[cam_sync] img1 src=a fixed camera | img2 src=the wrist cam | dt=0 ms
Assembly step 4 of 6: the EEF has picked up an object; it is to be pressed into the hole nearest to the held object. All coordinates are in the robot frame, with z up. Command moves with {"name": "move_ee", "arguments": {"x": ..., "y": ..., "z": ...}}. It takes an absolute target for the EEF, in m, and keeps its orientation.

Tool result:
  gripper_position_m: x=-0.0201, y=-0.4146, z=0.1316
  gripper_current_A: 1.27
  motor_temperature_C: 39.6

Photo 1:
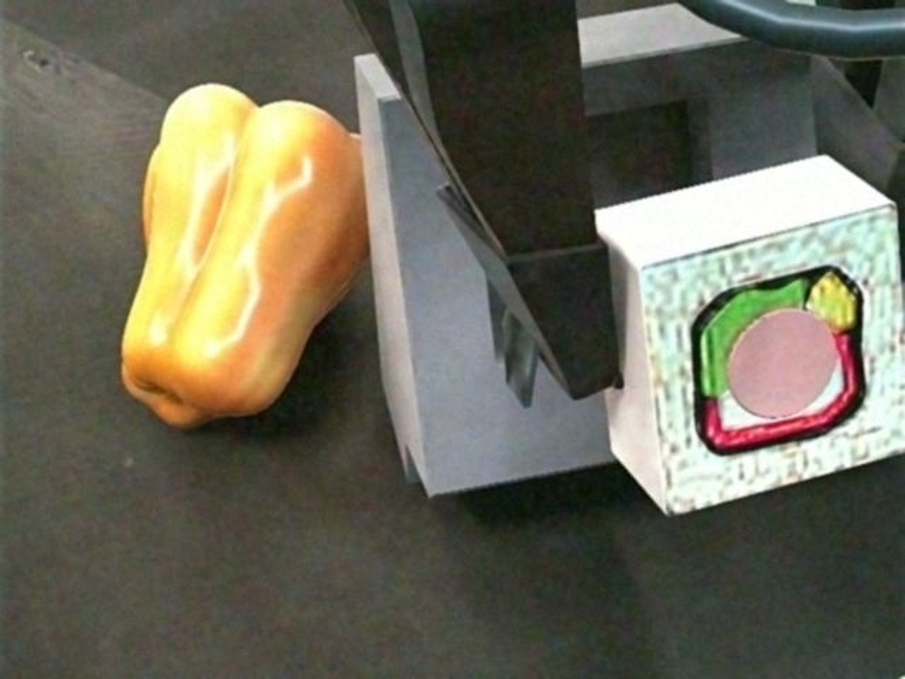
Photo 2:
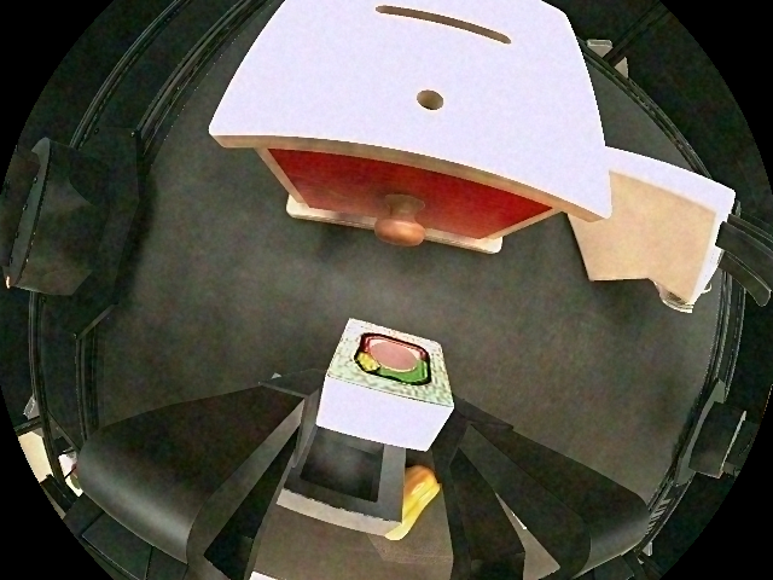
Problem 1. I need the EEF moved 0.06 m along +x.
{"name": "move_ee", "arguments": {"x": 0.0399, "y": -0.4146, "z": 0.1316}}
